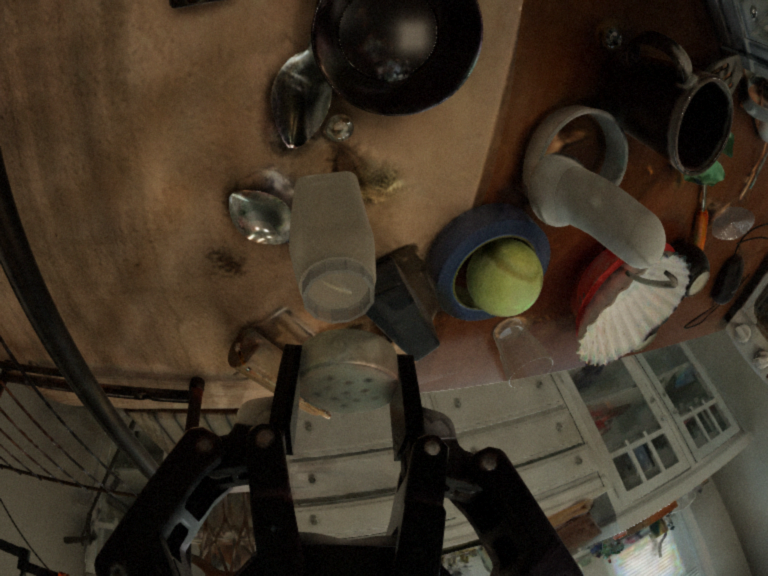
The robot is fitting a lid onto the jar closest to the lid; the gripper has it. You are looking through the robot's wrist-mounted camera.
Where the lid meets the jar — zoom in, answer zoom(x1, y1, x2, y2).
zoom(280, 230, 480, 430)
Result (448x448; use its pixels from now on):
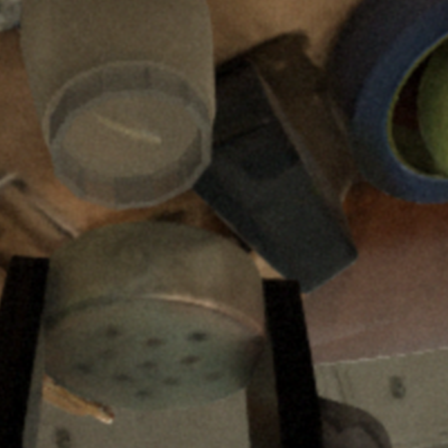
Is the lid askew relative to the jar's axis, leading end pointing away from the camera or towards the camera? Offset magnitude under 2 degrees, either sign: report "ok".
ok
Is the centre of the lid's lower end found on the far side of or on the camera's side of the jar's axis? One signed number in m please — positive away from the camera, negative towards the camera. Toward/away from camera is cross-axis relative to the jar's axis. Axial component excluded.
-0.0001
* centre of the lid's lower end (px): (151, 288)
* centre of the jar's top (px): (132, 153)
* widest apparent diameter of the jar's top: 162 px
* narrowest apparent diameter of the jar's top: 119 px
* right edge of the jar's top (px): (213, 143)
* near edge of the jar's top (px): (124, 89)
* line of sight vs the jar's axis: 43 degrees
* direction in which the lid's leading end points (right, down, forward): [-0.05, -0.68, 0.73]
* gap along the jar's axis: 0.0365 m
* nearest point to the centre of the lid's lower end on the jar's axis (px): (150, 288)
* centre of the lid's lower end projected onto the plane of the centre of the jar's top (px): (132, 153)
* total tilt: 8 degrees
